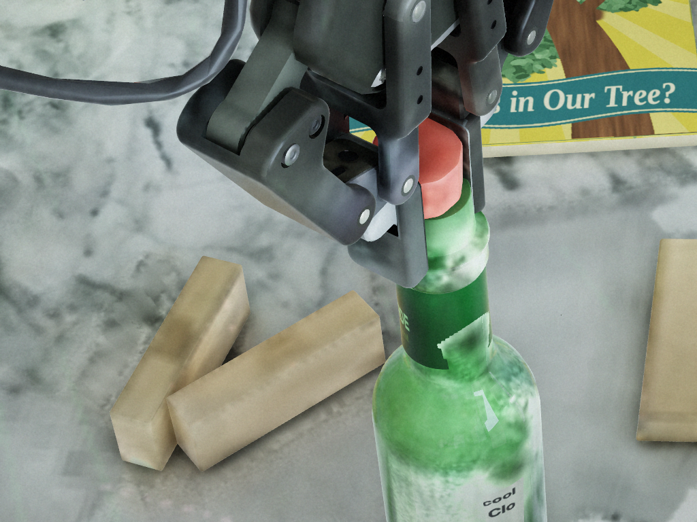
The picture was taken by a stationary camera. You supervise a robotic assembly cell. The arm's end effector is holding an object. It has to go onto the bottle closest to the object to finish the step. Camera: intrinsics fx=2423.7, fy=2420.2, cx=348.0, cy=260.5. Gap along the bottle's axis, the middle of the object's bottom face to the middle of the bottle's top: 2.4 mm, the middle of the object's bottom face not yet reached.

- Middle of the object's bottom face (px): (417, 185)
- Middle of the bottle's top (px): (431, 192)
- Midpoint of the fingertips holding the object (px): (416, 234)
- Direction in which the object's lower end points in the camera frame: [0.03, 0.62, 0.78]
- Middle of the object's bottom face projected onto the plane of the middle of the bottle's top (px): (417, 192)
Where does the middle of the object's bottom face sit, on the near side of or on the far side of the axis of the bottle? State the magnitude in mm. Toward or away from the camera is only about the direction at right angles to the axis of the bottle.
0 mm
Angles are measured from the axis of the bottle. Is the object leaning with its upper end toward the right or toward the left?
Its upper end is leaning toward the right.
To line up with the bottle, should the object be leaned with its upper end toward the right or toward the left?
Its upper end should be leaned toward the left.
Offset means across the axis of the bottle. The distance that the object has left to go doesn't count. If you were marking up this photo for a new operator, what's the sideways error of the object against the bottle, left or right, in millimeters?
Left, 4 mm
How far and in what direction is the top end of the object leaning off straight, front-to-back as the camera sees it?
4° toward the camera
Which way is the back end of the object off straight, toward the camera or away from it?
Toward the camera, by 4°.
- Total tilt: 6°
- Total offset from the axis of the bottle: 4 mm
